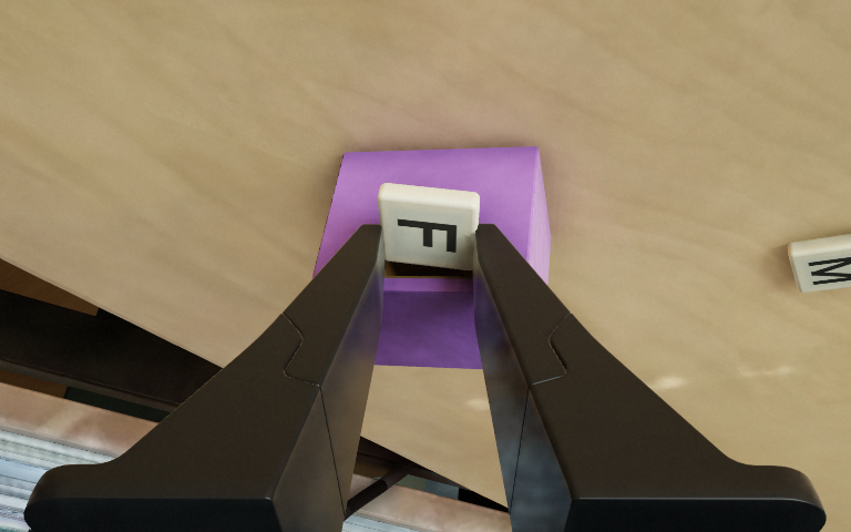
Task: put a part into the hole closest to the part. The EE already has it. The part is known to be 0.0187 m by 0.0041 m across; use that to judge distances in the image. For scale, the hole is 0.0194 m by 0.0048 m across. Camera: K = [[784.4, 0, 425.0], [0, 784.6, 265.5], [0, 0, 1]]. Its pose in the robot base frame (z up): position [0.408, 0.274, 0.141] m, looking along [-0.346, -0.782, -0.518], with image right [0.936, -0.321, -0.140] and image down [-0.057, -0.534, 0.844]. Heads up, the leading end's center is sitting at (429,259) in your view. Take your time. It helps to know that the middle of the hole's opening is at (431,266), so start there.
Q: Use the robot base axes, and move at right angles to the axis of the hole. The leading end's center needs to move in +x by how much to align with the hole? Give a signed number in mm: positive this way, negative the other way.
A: -0.3
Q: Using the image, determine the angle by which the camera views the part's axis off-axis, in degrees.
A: 41 degrees
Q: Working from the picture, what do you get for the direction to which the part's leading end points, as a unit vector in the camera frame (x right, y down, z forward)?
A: [0.01, 0.65, 0.76]
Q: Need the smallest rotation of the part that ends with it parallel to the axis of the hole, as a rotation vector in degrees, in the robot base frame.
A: [9, -1, 10]
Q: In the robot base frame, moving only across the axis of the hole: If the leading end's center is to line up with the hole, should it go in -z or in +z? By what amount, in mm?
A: -z, 0.4 mm
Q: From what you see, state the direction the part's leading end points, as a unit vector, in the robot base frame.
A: [-0.29, -0.94, 0.15]
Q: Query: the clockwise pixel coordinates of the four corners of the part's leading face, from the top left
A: (385,247), (476,257), (474,273), (381,262)
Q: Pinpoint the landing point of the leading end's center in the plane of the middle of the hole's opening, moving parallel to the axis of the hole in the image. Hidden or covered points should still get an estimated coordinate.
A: (432,267)
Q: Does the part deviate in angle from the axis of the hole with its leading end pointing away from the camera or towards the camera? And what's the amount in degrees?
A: Towards, 3 degrees
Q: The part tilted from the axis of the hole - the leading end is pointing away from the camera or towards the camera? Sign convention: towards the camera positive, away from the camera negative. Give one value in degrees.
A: +3
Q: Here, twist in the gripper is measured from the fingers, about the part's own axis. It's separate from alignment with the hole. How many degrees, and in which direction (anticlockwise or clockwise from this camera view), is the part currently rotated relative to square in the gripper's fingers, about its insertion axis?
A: 9°, clockwise
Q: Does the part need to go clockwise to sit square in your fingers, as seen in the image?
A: No
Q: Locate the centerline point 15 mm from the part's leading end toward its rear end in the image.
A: (428,207)
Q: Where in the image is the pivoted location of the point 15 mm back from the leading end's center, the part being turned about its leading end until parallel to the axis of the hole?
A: (412,215)
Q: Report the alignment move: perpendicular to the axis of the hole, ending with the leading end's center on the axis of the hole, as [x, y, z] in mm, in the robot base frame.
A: [-0.3, 0.0, -0.4]
